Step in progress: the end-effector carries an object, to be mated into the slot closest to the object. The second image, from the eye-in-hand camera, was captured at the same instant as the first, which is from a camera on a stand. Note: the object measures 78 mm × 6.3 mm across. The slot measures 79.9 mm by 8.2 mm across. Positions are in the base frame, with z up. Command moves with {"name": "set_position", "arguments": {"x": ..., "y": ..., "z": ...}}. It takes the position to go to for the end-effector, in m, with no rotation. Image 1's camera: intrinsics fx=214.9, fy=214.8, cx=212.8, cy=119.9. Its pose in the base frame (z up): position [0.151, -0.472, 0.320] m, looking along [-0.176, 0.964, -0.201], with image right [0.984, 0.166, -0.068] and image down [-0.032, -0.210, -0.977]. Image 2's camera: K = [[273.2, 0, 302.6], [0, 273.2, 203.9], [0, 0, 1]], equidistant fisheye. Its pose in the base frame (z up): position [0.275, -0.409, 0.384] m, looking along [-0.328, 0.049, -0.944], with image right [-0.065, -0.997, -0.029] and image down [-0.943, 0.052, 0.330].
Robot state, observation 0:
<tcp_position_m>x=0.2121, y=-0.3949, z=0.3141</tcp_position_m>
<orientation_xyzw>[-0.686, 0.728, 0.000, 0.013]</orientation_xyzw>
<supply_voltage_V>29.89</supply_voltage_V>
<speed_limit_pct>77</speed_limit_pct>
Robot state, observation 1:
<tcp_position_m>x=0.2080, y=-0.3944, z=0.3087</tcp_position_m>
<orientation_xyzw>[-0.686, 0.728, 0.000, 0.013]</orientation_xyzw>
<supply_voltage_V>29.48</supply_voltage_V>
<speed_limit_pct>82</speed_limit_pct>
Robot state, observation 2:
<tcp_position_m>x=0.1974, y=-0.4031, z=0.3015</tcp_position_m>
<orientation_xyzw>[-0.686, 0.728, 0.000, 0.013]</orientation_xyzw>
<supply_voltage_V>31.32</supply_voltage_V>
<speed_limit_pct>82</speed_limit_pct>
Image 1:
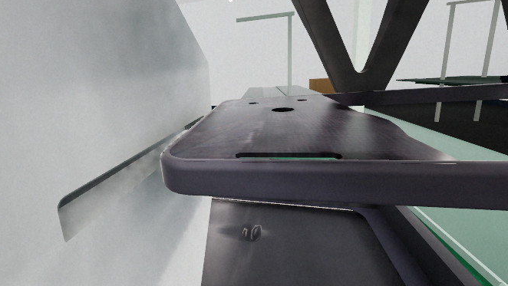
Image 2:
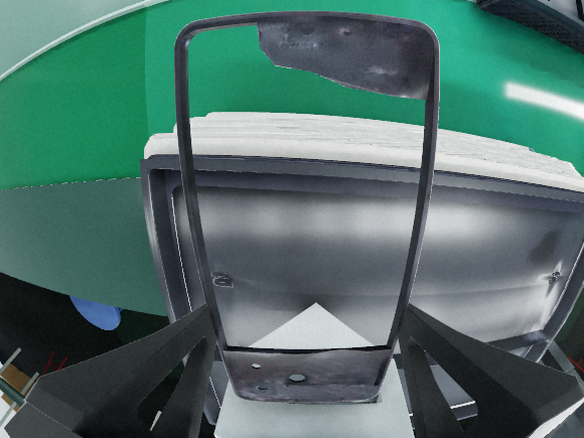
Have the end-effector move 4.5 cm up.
{"name": "set_position", "arguments": {"x": 0.1974, "y": -0.4031, "z": 0.3465}}

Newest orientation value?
[-0.686, 0.728, 0.000, 0.013]

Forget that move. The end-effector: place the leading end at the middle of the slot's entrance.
{"name": "set_position", "arguments": {"x": 0.1856, "y": -0.4081, "z": 0.2947}}
